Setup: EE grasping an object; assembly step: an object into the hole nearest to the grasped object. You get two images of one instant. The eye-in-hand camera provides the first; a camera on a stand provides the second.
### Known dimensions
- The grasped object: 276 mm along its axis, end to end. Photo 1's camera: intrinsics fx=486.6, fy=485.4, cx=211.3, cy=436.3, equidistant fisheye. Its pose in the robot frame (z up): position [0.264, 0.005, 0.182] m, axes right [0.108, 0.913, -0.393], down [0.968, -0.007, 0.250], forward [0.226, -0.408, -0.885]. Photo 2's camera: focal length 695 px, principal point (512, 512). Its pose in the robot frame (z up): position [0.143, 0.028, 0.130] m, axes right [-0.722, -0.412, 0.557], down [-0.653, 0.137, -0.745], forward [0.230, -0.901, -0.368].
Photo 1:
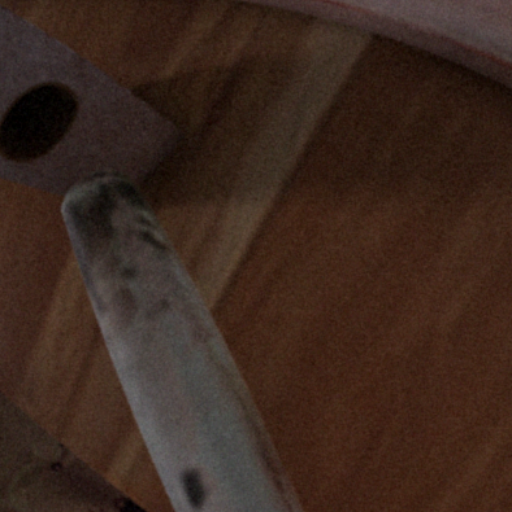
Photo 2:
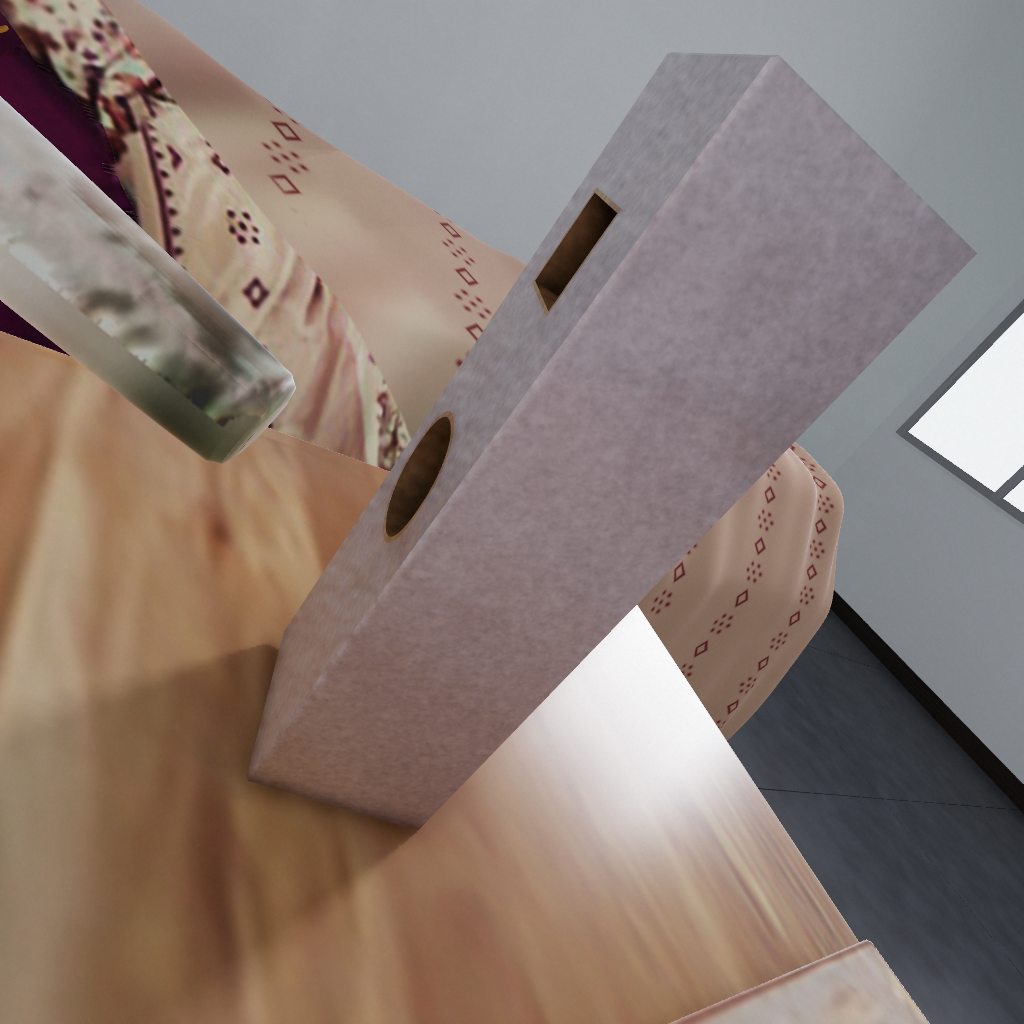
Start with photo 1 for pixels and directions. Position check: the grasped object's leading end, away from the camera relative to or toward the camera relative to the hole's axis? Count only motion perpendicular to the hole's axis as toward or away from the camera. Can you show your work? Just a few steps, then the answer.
Photo 1: leading end at (97, 192), hole at (37, 123)
Photo 2: leading end at (262, 428), hole at (417, 475)
Let g be the gap along the axis, d the offset away from photo 1's camera, and s the offset to the right in photo 1
s ≈ -2.7 mm
In photo 1 it looks 27.7 mm out along the axis: 0.7 g + 0.71 d + 0.01 s = 27.7
In photo 2 it looks 30.8 mm out along the axis: 0.97 g + 0.16 d - 0.18 s = 30.8
Solving: g = 29.6 mm, d = 9.8 mm
Final answer: away
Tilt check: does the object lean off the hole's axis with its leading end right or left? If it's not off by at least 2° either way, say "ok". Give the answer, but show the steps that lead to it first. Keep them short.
Leading end at (97, 192)
50 mm back along its center line: (160, 333)
If it were straight, that would be at (208, 307)
The difference has a component of 51.6 px left
At about 3.91 px/mm, that's 51.6 / 3.91 = 13.2 mm
Its back end leans asin(13.2 / 50) = 15° that way, so its leading end points right
Final answer: right
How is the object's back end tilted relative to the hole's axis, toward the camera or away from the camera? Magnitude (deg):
toward, 7°
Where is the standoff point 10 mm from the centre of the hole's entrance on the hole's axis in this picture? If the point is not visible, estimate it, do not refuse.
(54, 138)
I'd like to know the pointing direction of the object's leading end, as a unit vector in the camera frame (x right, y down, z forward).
[-0.41, -0.90, 0.14]
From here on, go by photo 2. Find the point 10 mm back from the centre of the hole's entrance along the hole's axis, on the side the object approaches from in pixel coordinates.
(372, 452)
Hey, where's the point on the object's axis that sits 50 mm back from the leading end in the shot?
(38, 233)
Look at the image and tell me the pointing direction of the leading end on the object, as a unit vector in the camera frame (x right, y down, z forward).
[0.71, 0.66, 0.25]
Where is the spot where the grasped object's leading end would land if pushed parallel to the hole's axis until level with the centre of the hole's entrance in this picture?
(396, 494)
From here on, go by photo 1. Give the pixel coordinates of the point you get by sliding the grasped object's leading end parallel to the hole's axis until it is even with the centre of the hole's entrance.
(46, 143)
